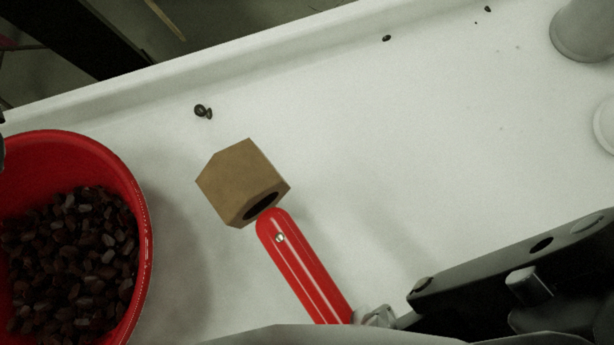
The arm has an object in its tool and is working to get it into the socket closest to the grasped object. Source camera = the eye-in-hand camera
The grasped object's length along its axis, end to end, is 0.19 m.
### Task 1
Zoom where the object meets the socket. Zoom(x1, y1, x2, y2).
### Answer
zoom(160, 110, 360, 310)
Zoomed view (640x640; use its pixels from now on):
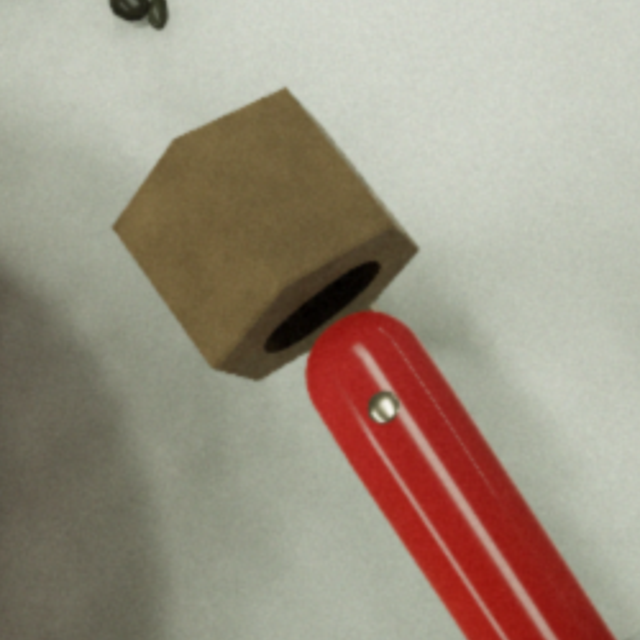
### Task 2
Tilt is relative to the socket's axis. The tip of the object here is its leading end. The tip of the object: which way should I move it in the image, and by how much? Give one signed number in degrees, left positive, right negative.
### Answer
3°
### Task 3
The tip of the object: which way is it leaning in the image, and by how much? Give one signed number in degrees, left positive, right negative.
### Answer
-3°
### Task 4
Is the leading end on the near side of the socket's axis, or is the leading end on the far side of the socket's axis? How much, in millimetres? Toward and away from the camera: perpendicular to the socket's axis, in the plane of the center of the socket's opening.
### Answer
1.7 mm to the near side
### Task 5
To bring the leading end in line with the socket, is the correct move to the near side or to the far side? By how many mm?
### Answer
1.7 mm to the far side
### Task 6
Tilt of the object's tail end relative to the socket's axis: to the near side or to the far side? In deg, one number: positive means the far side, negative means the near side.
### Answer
-10
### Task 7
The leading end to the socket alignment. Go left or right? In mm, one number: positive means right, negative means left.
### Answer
0.0
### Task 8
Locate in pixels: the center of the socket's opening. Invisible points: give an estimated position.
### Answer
(322, 307)
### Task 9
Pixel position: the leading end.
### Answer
(336, 326)
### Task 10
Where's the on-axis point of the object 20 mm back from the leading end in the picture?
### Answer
(408, 435)
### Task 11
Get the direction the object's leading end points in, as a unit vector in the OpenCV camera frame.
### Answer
[-0.55, -0.71, 0.44]
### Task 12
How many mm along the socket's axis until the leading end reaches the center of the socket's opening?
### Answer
4.0 mm
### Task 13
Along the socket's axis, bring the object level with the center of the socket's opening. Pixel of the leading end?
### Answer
(320, 304)
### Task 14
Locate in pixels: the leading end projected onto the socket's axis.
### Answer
(338, 328)
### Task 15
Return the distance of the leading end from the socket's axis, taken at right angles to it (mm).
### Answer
1.7
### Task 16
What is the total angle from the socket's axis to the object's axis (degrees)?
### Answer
10
